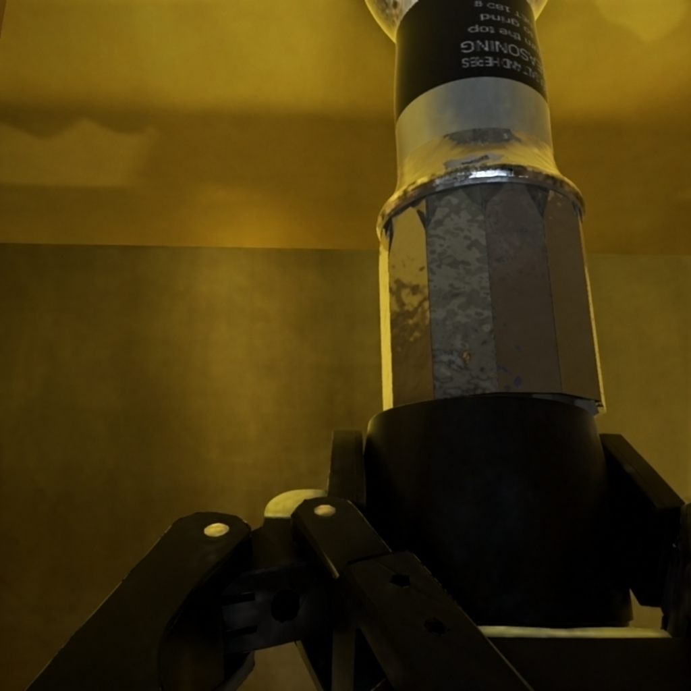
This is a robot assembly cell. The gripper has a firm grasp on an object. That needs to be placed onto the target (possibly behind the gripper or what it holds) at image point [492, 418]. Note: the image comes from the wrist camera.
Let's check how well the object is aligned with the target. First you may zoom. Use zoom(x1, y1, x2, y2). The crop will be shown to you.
zoom(261, 260, 691, 690)
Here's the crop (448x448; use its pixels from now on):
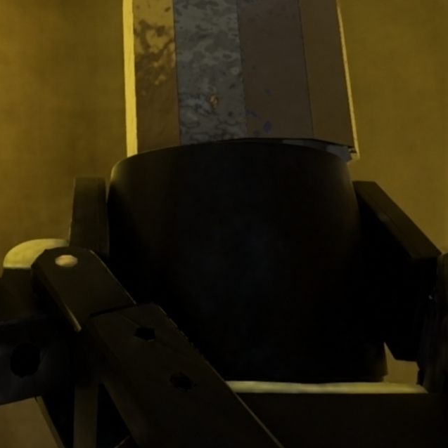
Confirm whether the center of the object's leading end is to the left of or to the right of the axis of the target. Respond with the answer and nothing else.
Left
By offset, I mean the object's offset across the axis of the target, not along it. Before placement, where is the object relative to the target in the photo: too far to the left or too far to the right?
It's too far to the left.
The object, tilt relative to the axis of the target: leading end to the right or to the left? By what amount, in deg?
1° right
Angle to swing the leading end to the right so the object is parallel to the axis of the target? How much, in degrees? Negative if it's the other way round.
-1
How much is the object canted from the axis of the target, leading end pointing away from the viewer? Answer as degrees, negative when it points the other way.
1
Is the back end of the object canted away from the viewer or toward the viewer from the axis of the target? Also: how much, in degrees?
1° toward
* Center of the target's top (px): [240, 164]
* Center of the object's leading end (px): [226, 168]
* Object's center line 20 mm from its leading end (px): [230, 260]
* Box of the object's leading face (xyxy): [111, 139, 347, 189]
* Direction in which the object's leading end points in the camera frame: [0.01, -0.95, 0.32]
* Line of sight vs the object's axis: 78°
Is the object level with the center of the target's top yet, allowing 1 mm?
Yes
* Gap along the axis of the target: 1 mm
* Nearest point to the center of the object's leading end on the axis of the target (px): [240, 167]
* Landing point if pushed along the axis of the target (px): [225, 165]
